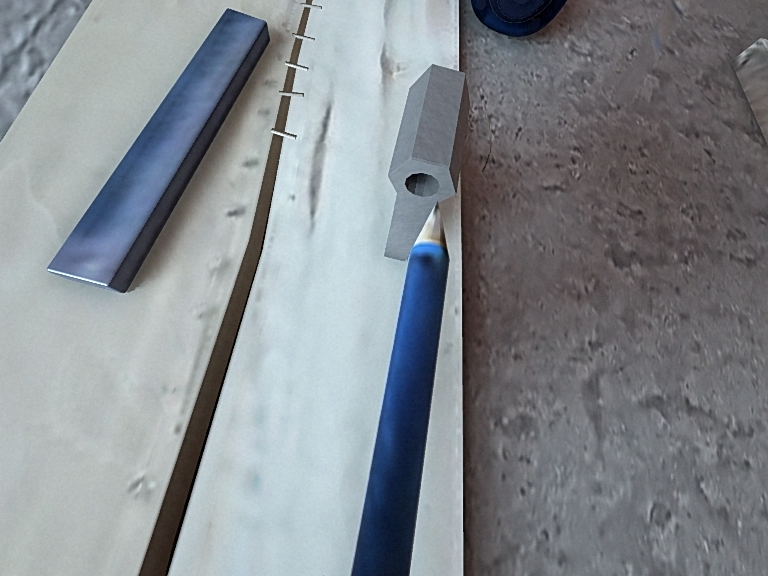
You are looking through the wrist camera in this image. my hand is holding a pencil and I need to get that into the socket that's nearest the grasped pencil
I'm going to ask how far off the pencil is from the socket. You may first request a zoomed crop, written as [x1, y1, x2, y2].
[340, 130, 540, 330]
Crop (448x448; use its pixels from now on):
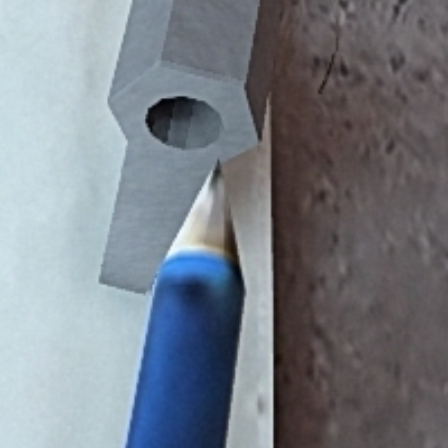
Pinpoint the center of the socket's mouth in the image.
[184, 124]
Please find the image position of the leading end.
[219, 158]
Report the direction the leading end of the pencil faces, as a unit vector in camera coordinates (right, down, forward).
[0.19, -0.92, 0.34]
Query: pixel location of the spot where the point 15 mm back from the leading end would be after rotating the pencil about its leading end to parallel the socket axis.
[196, 287]
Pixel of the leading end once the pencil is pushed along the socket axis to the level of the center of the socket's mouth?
[221, 146]
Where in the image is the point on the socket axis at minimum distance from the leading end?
[181, 136]
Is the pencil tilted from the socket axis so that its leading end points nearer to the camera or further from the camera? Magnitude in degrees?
further, 1 degree
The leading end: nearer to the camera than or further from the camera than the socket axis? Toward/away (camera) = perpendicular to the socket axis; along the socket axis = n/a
further
